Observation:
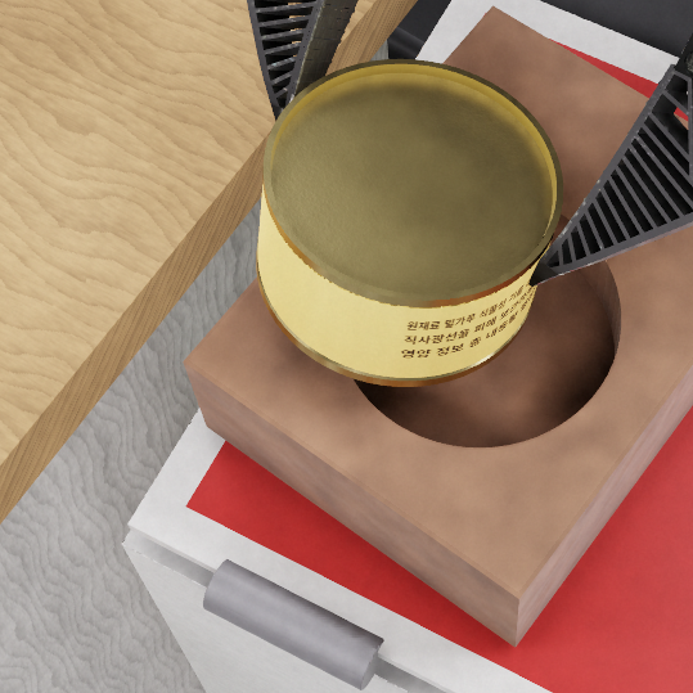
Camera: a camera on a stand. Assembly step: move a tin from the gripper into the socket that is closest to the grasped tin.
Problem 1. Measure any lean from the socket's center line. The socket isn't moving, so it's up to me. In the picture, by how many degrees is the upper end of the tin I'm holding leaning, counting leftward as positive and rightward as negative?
-9°
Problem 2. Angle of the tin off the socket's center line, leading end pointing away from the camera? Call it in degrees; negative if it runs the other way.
-7
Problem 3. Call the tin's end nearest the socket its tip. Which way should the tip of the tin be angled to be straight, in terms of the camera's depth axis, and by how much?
Away from the camera, 7°
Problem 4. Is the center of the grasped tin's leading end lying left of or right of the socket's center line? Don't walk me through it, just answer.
Left
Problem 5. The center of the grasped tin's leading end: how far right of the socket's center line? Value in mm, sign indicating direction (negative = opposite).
-21.2
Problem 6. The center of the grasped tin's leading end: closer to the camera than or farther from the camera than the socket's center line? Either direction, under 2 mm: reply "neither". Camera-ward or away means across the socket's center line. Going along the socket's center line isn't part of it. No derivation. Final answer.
Farther
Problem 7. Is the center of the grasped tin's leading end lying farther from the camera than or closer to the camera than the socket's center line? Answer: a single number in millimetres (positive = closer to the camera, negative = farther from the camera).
-11.3
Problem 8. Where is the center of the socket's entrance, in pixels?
(478, 314)
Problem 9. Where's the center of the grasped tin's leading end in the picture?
(396, 265)
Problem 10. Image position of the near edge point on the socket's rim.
(485, 447)
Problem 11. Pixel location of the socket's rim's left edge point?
(336, 320)
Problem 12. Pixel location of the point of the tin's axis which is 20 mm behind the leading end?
(405, 221)
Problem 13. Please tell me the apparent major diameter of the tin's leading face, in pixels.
281
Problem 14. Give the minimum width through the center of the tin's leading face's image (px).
229
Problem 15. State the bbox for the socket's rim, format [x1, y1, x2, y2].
[337, 190, 621, 447]
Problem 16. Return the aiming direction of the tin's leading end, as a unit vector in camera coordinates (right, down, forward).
[-0.12, 0.55, 0.83]
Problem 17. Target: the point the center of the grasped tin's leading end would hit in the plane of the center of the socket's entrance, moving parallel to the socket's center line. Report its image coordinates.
(398, 279)
